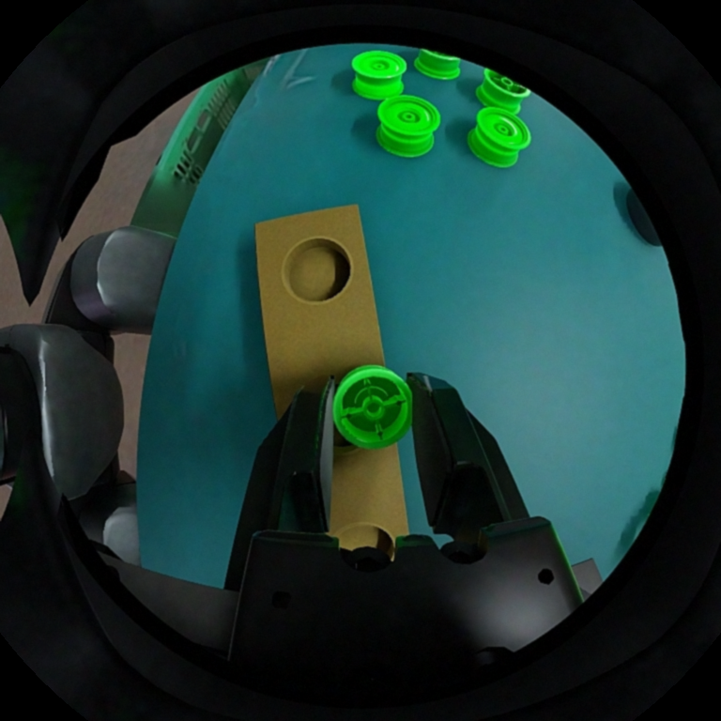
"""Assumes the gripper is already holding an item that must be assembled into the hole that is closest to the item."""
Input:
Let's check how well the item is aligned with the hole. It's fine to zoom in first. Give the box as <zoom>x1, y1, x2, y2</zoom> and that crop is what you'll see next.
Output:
<zoom>260, 290, 480, 510</zoom>
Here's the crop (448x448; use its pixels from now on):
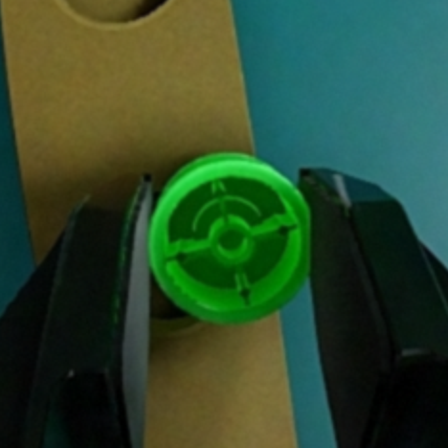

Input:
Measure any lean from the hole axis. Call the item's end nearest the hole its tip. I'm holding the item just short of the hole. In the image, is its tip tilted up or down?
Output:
Up

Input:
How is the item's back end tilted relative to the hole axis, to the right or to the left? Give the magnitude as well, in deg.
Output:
Right, 1°

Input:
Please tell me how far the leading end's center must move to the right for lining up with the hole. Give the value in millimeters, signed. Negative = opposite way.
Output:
-12

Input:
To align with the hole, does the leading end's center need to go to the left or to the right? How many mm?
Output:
Left, 12 mm

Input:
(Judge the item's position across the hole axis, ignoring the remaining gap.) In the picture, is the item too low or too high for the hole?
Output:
It's too high in the picture.

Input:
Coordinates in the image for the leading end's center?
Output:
[227, 225]

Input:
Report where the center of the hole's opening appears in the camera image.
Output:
[161, 263]

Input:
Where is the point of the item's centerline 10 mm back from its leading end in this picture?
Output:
[230, 237]

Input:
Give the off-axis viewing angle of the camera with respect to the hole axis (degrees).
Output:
10°

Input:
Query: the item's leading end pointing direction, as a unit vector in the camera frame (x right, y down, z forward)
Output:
[-0.02, -0.06, 1.00]

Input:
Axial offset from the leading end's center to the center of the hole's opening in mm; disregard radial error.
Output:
Unclear when looking along the axis: roughly 2 to 15 mm. A look from the side would settle it.

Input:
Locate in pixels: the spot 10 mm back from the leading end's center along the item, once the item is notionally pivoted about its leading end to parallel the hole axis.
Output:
[229, 232]

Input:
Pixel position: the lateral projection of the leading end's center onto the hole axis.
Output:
[159, 268]

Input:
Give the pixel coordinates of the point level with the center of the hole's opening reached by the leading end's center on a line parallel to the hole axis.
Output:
[226, 222]
